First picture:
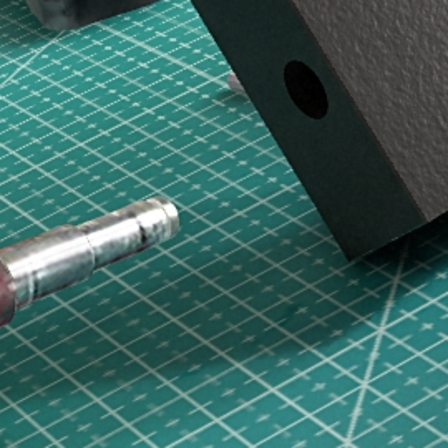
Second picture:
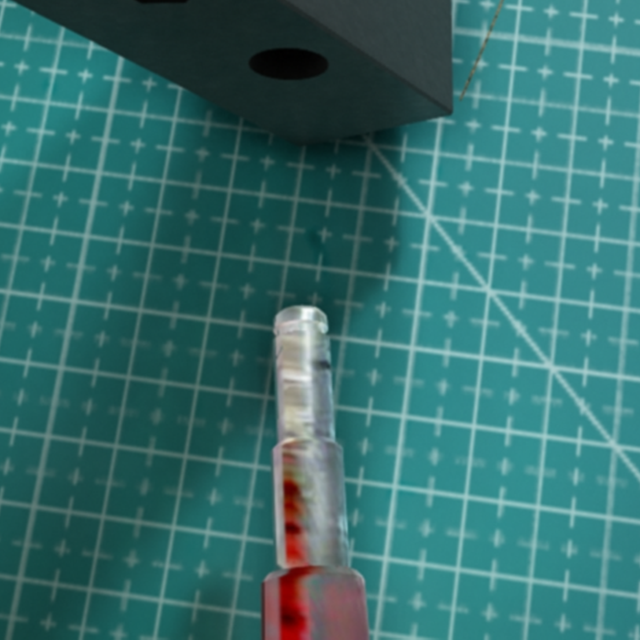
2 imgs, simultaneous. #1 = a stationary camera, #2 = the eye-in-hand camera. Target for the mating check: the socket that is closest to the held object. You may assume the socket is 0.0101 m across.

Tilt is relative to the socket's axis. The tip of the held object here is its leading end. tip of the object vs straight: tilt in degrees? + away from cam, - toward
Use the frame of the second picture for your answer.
+11°
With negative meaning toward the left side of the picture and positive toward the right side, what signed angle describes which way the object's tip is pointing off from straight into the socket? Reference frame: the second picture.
-3°
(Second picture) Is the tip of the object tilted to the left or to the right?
The tip is tilted to the left.
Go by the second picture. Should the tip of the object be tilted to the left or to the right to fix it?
The tip should be tilted to the right.
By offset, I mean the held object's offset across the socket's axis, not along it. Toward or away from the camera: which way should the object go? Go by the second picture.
Toward the camera
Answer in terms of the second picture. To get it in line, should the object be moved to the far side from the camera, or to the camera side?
To the camera side, 5.8 mm.
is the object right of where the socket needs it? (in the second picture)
yes
